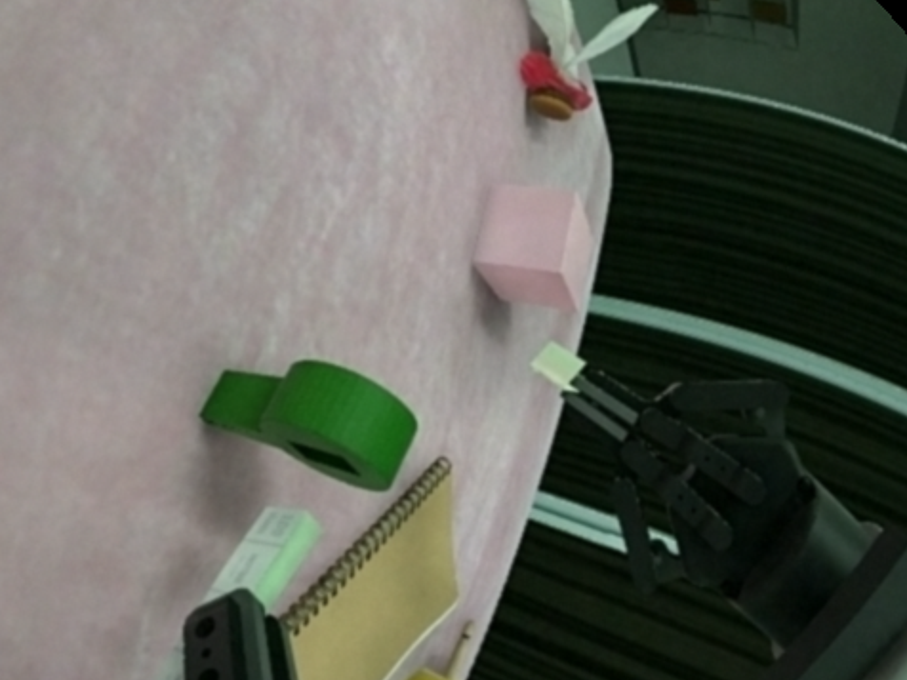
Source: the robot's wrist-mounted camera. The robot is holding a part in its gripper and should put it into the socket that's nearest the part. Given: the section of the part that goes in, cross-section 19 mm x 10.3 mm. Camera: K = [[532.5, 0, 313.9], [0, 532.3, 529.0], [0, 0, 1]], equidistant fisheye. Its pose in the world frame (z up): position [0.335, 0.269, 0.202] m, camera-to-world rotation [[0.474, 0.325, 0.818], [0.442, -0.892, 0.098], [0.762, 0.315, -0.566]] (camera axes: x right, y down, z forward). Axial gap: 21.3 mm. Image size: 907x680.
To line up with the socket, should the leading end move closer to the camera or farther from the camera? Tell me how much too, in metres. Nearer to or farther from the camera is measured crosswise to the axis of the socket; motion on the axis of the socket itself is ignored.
Unclear from this view: somewhere between 0.0060 m closer and 0.0060 m farther. A closer look or another angle would help.

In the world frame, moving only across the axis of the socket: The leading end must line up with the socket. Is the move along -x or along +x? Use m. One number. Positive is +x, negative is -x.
-0.0027

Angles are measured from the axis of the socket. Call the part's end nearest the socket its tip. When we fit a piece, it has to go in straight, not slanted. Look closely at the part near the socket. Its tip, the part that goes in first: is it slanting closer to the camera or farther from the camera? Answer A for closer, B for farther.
B

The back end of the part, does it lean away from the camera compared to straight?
No

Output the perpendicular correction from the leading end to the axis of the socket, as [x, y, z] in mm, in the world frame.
[-2.7, 0.0, 1.8]

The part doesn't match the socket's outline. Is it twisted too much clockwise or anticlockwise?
anticlockwise

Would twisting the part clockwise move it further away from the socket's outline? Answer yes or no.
No

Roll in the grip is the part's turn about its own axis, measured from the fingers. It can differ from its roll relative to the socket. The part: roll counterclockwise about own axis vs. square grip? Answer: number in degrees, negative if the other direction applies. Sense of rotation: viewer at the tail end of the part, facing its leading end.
6

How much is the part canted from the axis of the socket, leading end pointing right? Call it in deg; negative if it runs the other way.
5

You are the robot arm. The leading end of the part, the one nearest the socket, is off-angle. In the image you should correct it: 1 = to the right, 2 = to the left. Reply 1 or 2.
2

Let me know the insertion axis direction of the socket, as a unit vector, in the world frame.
[0.00, 1.00, 0.00]

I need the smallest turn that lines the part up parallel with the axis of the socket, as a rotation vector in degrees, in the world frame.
[6, 0, 17]

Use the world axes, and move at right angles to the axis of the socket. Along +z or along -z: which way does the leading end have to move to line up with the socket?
+z

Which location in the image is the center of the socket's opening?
(323, 458)

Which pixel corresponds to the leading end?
(294, 518)

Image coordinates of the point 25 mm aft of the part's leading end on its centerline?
(253, 581)

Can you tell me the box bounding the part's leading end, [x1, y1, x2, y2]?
[266, 506, 322, 530]

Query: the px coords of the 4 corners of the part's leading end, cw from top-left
(266, 506), (306, 510), (322, 530), (282, 524)

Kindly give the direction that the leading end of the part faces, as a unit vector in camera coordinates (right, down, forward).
[0.48, -0.79, 0.38]

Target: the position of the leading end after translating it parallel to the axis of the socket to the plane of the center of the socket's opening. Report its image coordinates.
(323, 460)
